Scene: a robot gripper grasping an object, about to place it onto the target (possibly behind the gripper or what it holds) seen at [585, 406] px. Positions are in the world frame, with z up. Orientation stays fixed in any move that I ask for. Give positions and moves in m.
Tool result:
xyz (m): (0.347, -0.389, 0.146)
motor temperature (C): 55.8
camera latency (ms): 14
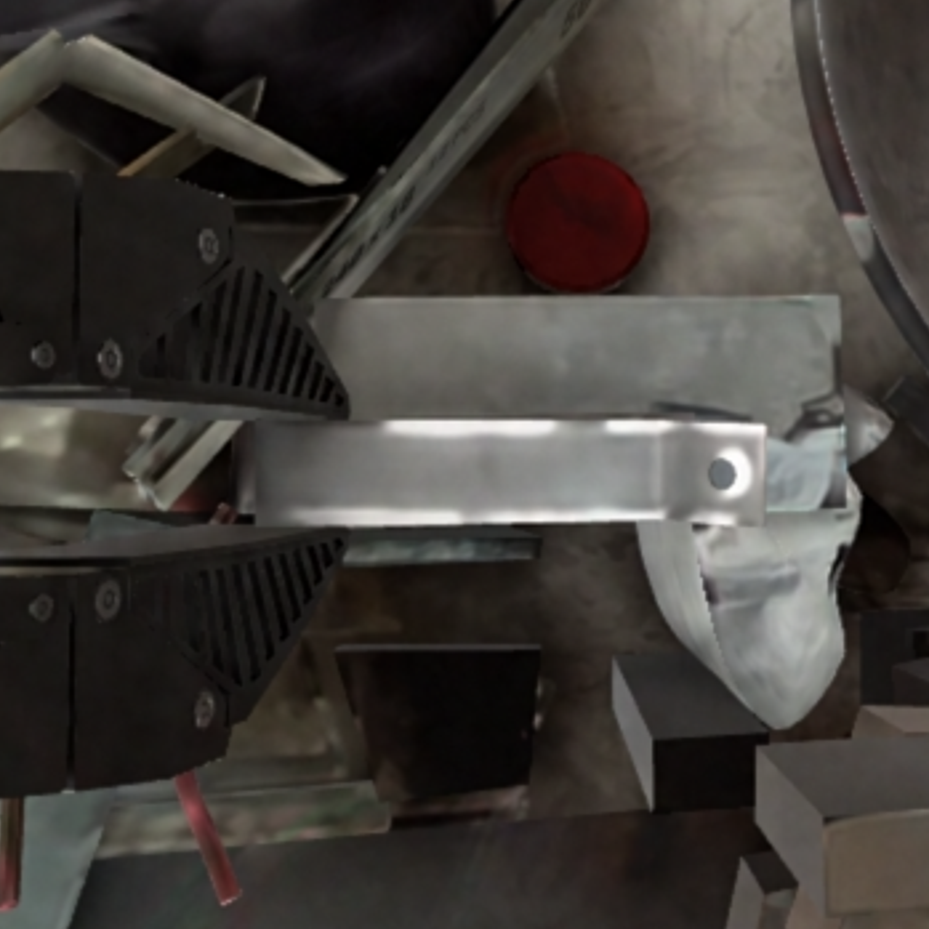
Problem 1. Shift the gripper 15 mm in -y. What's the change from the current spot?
(0.000, -0.015, 0.000)
